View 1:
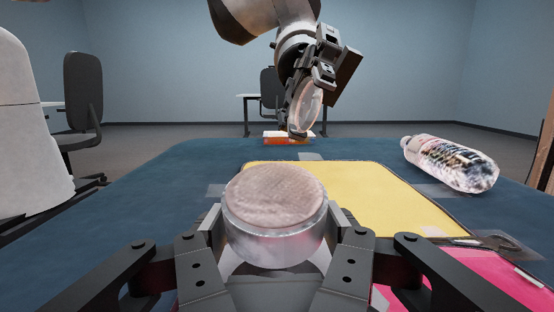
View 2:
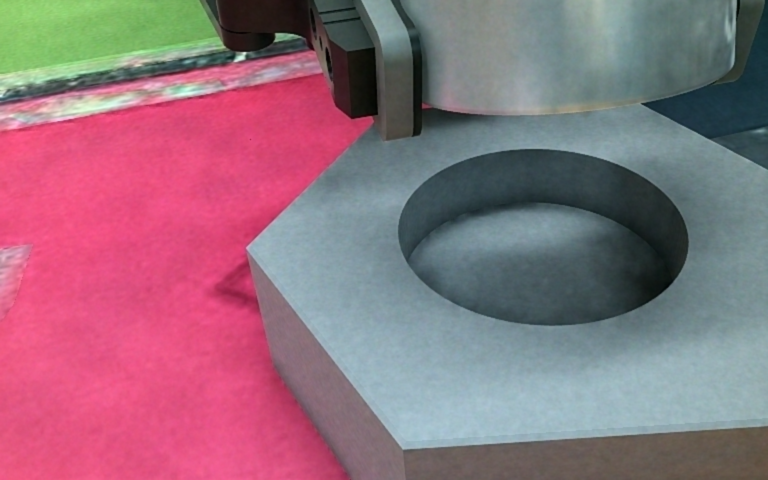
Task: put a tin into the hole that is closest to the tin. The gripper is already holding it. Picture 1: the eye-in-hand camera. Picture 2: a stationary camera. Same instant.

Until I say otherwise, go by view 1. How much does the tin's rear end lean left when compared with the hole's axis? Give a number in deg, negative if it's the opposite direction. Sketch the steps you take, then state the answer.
Bottom at (275, 224)
20 mm back along its center line: (274, 200)
If it were straight, that would be at (274, 194)
The difference has a component of 0.2 px left
At about 1.76 px/mm, that's 0.2 / 1.76 = 0.1 mm
Its rear end leans asin(0.1 / 20) = 0° that way
Final answer: 0
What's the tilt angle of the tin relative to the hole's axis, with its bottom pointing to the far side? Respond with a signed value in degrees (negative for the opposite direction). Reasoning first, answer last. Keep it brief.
If it were straight, the tin would be seen about 59° from end-on
It's seen about 42° from end-on
Its rear end leans 59 - 42 = 17° to the near side, so its bottom points to the far side
Final answer: 17
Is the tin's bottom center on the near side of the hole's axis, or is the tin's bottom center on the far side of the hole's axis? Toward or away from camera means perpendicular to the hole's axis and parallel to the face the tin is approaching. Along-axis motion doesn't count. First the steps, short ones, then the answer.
View 1: bottom at (275, 224), hole at (276, 284)
View 2: bottom at (564, 75), hole at (539, 225)
Let g be the gap along the axis, d the offset away from view 1's camera, and s the offset to the right in view 1
s ≈ -0.8 mm
In view 1 it looks 31.8 mm out along the axis: 0.73 g + 0.69 d = 31.8
In view 2 it looks 28.4 mm out along the axis: 0.79 g - 0.55 d - 0.26 s = 28.4
Solving: g = 39.0 mm, d = 4.8 mm
Final answer: Far side
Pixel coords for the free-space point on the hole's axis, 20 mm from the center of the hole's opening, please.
(276, 257)
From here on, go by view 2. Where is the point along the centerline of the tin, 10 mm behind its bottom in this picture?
(562, 20)
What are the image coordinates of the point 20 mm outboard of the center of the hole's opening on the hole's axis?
(544, 148)
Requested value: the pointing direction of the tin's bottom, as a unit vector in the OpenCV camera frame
[0.13, 0.92, 0.38]
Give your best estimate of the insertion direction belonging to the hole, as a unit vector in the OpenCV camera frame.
[0.07, 0.78, 0.62]
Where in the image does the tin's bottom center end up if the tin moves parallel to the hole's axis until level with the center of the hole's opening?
(551, 237)
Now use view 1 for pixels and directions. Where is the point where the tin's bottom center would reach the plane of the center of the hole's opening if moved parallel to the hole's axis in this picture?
(275, 278)
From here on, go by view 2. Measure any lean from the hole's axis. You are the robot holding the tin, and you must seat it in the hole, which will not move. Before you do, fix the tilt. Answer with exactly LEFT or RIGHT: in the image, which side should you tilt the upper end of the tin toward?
RIGHT
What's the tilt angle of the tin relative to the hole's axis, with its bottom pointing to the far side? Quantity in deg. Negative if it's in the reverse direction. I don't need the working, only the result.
-15
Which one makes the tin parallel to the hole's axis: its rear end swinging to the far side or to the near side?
Near side
